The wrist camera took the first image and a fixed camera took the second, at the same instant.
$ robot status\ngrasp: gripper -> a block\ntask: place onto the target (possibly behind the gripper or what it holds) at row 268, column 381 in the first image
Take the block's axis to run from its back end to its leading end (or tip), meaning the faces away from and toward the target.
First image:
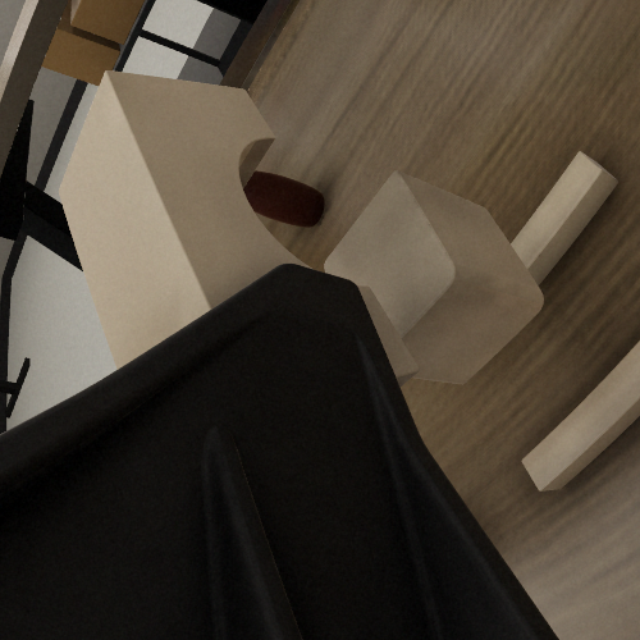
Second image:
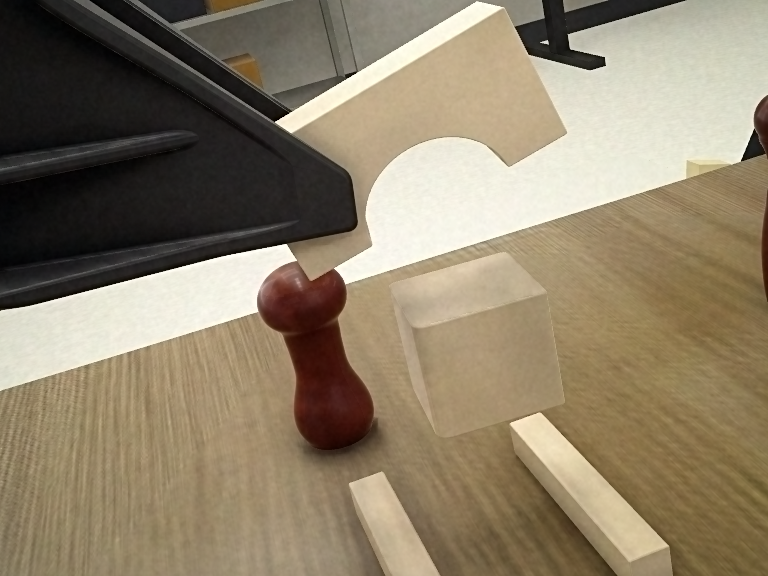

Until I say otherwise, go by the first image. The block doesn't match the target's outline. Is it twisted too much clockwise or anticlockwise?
clockwise
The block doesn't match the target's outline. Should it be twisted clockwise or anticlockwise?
anticlockwise
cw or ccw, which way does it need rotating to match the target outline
ccw
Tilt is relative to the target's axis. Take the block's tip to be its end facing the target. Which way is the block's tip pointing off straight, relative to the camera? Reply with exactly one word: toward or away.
away
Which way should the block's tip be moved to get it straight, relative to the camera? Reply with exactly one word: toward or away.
toward
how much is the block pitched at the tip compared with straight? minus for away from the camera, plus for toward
-10.4°
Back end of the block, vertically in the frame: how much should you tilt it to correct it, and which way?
13.8°, up
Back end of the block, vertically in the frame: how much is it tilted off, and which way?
13.8°, down
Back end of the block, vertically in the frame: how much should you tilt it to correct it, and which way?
13.8°, up
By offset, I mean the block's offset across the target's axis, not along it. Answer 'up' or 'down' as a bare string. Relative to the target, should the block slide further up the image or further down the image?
up
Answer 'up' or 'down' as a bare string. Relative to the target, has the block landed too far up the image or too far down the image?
down
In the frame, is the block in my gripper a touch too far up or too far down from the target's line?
down
